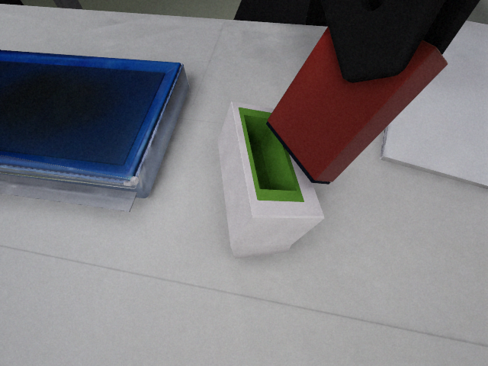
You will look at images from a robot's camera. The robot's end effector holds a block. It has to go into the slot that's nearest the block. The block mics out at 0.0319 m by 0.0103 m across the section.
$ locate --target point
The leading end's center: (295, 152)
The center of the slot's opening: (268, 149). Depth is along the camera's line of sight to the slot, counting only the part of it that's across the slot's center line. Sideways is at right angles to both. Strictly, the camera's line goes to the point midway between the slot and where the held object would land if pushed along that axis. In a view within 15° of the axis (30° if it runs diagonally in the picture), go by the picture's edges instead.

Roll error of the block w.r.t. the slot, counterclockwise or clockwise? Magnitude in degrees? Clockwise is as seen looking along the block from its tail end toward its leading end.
12° counterclockwise
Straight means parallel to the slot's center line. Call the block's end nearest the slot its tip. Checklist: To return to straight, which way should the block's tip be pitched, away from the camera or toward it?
The tip should be pitched 18° away from the camera.
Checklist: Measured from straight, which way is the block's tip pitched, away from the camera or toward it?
The tip is pitched 18° toward the camera.
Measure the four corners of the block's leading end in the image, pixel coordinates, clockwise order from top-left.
(264, 123), (283, 128), (329, 185), (311, 183)
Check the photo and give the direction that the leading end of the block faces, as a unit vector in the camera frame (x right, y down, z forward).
[-0.49, 0.69, 0.54]
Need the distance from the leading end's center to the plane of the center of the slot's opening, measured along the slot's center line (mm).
4.7
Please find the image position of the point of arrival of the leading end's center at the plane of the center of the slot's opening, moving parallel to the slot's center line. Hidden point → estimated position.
(289, 160)
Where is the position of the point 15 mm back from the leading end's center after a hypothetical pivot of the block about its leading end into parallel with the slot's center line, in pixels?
(318, 120)
